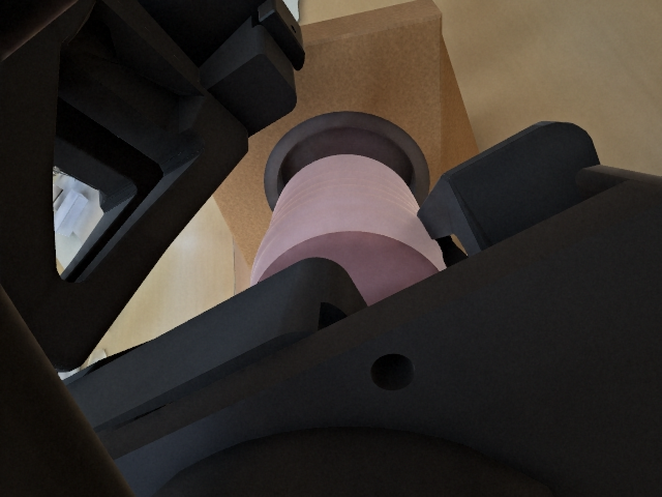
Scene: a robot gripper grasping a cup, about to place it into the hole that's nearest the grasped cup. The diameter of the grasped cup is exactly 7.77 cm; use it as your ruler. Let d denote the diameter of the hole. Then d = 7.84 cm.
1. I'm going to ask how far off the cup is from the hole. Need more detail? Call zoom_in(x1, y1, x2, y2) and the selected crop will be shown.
zoom_in(160, 50, 470, 360)
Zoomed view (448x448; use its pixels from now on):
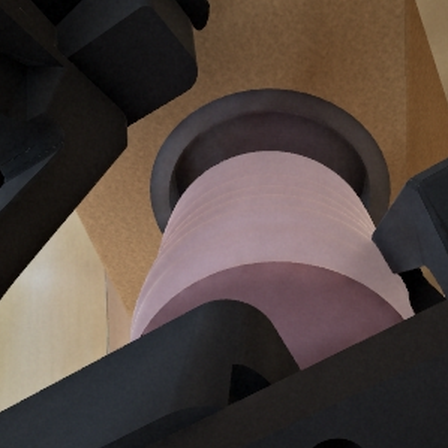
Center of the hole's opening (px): (268, 204)
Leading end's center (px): (268, 256)
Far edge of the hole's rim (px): (267, 278)
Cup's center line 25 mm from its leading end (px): (268, 280)
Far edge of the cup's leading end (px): (266, 349)
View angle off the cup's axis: 17.7 degrees
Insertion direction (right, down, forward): [0.04, -0.69, 0.73]
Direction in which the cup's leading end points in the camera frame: [0.04, -0.36, 0.93]
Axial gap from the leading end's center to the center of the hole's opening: 22.0 mm
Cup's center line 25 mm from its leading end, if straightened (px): (267, 304)
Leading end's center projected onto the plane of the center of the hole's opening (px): (269, 221)
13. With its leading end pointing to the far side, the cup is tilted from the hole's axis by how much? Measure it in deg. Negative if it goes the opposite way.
22.4
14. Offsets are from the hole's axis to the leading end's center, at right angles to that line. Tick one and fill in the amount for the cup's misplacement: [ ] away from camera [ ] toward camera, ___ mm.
Away from camera, 8.4 mm
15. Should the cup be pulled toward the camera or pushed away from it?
pulled
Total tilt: 22.4 degrees
